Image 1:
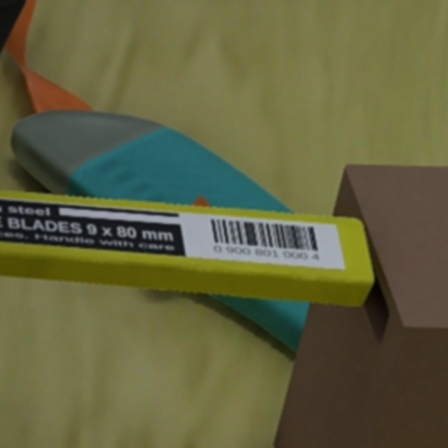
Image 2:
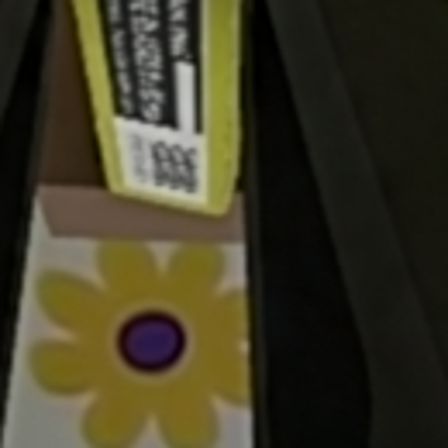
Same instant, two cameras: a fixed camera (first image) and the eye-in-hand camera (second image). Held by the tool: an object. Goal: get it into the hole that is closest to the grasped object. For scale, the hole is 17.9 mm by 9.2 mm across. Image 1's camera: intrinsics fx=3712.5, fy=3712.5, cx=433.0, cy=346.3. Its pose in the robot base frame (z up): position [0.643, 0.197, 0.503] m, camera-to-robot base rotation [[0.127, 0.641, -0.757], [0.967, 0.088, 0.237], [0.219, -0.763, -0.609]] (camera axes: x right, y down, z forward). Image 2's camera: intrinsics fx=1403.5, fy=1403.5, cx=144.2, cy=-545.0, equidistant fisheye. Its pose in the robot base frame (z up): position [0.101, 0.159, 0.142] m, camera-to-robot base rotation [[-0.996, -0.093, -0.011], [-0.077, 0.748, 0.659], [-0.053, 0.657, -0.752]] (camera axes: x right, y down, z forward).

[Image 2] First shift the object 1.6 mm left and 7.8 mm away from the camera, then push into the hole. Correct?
Not yet. Swing the object's rear end 4 degrees away from the camera, pivoting on its leading end. Turn it 11 degrees counterclockwise, as seen from its rear end. Then make that move, and slide it straight in.
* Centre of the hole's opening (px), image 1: (374, 301)
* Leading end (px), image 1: (364, 262)
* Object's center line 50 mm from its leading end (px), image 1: (116, 242)
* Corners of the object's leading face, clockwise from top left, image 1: (363, 216), (377, 283), (364, 309), (351, 242)
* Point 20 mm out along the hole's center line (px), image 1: (275, 300)
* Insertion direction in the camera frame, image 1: [0.94, 0.01, 0.33]
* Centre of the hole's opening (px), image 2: (158, 139)
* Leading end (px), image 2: (173, 180)
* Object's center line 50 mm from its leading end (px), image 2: (166, 61)
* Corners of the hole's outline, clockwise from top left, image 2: (98, 109), (220, 112), (219, 169), (94, 166)
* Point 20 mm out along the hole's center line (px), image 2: (152, 87)
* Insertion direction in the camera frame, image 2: [0.04, 0.75, 0.66]
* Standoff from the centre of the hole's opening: 3.1 mm
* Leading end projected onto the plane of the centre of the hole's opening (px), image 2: (174, 187)
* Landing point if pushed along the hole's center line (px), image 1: (379, 263)

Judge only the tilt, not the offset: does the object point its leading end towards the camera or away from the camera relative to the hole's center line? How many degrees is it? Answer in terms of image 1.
Away, 2 degrees

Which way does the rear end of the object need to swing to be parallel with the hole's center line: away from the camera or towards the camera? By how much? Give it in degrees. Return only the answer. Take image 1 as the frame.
Away, 2 degrees

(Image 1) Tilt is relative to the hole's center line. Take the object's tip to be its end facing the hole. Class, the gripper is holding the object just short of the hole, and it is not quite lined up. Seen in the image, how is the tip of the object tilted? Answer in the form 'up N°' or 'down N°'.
down 3°

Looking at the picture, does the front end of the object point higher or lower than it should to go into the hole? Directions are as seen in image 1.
lower
